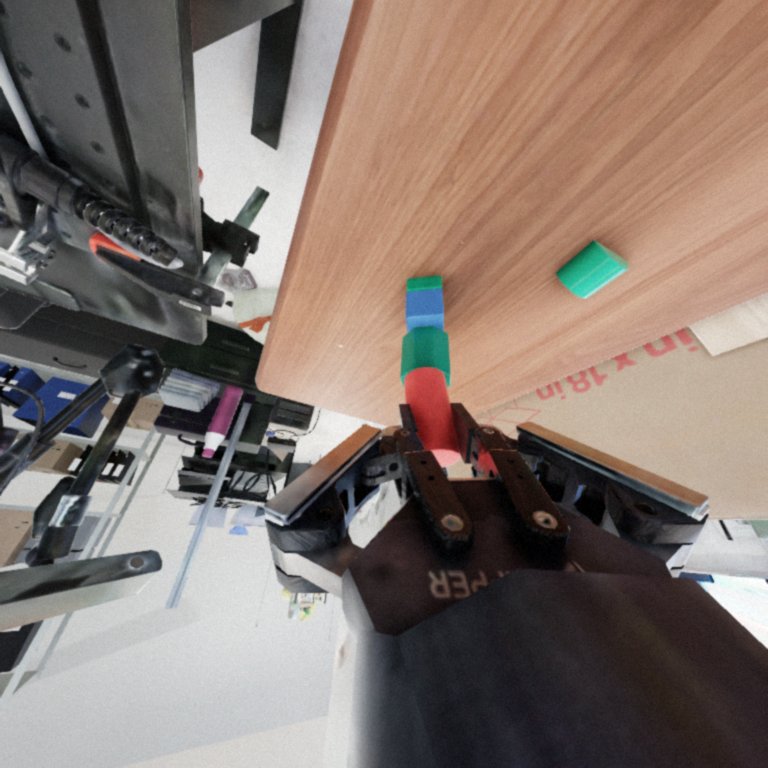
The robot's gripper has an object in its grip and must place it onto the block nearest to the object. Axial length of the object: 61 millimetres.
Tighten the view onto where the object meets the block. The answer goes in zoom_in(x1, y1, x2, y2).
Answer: zoom_in(330, 320, 500, 490)
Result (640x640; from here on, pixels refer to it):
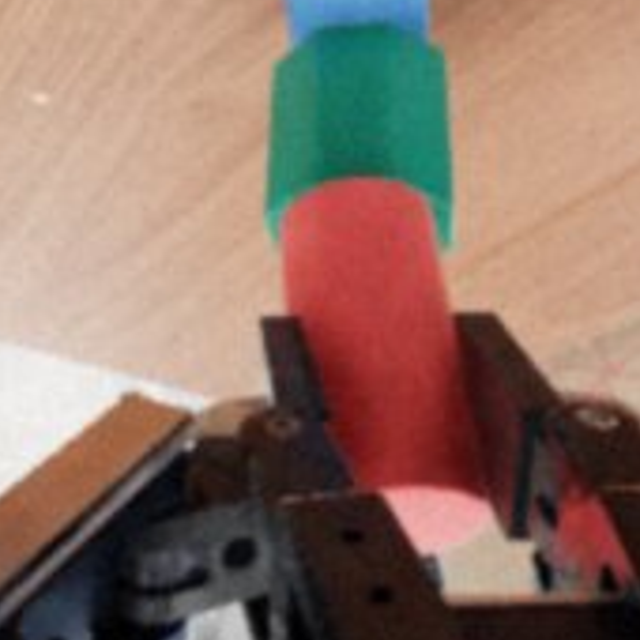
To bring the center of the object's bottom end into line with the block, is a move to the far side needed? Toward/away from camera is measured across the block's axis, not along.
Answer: Yes
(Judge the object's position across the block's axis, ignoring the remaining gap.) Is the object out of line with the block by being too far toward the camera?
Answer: Yes
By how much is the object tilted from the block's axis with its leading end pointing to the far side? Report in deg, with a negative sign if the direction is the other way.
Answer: +6
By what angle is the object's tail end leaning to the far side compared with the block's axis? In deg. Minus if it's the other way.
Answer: -6
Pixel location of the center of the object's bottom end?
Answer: x=355, y=225
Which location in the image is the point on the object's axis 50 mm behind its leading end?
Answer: x=387, y=463
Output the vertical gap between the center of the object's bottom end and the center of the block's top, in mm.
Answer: 3.3 mm
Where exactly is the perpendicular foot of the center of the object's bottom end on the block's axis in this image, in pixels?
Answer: x=360, y=247
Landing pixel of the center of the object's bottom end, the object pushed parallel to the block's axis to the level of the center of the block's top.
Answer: x=354, y=211
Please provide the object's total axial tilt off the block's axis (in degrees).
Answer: 8°
